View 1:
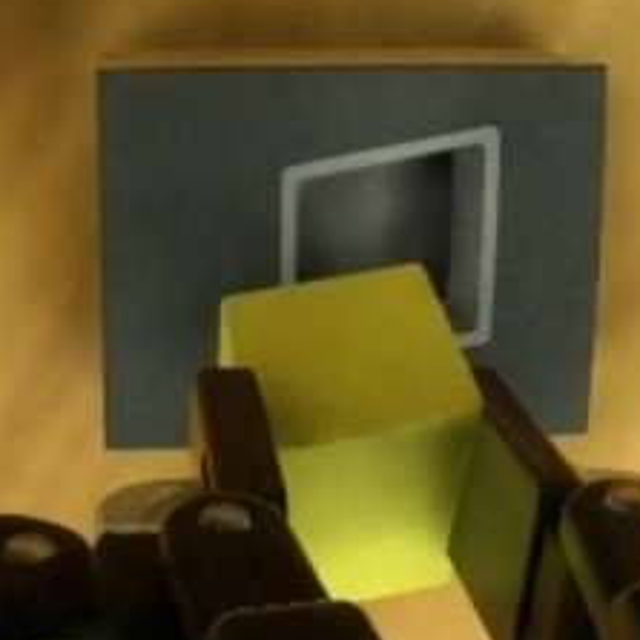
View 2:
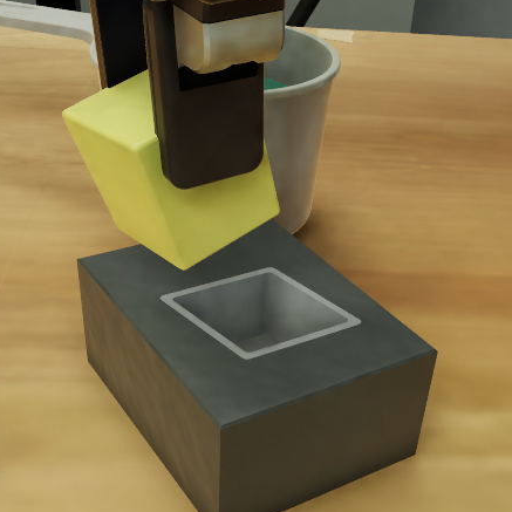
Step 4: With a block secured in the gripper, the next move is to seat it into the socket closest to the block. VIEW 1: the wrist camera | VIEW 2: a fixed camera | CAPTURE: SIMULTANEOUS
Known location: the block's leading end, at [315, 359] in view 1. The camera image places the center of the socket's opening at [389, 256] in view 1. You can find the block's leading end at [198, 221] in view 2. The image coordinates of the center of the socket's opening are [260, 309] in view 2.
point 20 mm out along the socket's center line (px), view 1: [416, 288]
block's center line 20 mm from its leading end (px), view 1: [336, 452]
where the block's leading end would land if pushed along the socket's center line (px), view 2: [198, 292]
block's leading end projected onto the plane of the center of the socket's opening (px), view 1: [297, 321]
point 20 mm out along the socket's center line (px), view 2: [263, 238]
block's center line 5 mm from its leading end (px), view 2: [192, 205]
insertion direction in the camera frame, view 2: [-0.06, 0.78, 0.63]
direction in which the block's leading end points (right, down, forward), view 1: [0.00, -0.51, 0.86]
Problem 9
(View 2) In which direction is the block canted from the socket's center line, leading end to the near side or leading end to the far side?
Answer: far side
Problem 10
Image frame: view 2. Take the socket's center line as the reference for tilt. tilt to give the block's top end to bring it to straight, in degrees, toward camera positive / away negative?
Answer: -11°
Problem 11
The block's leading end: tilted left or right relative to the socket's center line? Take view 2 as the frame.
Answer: right
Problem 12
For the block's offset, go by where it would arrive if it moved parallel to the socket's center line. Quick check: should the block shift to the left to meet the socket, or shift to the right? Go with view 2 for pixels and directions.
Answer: It should shift to the right.
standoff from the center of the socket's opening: 20 mm
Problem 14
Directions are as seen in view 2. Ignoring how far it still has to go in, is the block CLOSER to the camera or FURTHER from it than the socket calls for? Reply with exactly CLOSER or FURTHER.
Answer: FURTHER
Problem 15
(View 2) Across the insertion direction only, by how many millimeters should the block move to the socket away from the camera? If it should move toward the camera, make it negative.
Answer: -7 mm
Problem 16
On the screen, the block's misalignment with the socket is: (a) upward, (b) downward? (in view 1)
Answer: (b) downward
